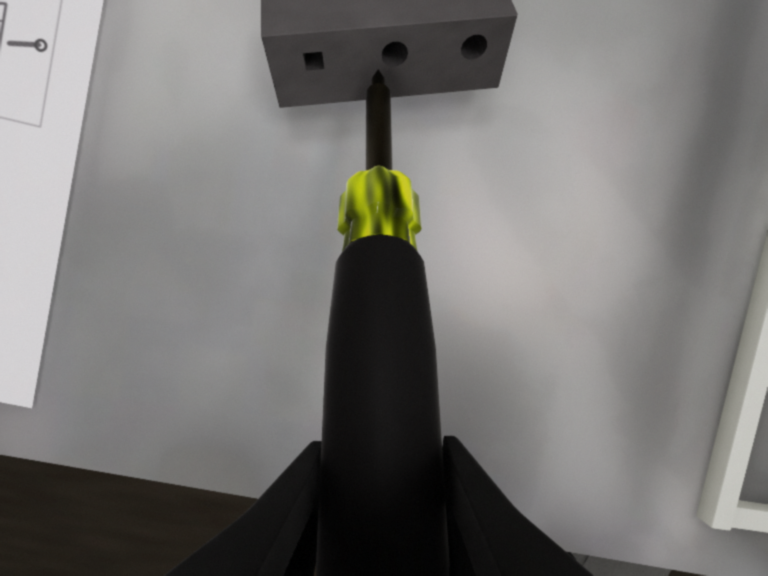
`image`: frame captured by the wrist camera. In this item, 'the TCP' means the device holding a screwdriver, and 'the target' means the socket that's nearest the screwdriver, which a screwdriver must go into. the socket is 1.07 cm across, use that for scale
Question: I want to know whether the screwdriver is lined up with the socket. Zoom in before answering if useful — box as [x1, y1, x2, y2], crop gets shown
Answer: [330, 20, 440, 130]
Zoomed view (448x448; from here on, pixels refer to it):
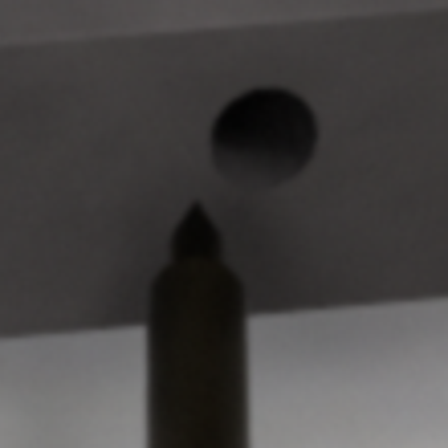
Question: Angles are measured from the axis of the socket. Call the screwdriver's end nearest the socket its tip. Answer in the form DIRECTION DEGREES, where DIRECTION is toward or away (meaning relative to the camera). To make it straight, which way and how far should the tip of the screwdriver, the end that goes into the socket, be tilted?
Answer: toward 3
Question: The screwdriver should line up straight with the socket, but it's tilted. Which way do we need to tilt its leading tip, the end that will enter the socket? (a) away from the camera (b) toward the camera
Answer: b
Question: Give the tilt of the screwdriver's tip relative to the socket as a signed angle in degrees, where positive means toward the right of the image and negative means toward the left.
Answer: +6°
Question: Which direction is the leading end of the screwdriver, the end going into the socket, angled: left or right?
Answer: right
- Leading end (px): [195, 199]
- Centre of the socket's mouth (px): [263, 139]
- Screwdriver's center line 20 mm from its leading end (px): [197, 337]
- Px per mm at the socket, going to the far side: 9.4
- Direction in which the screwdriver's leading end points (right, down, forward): [-0.01, -0.87, 0.49]
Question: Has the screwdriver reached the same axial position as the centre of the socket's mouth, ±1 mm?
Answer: No
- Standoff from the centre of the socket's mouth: 6 mm
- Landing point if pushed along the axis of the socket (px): [188, 162]
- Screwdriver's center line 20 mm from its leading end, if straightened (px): [222, 342]
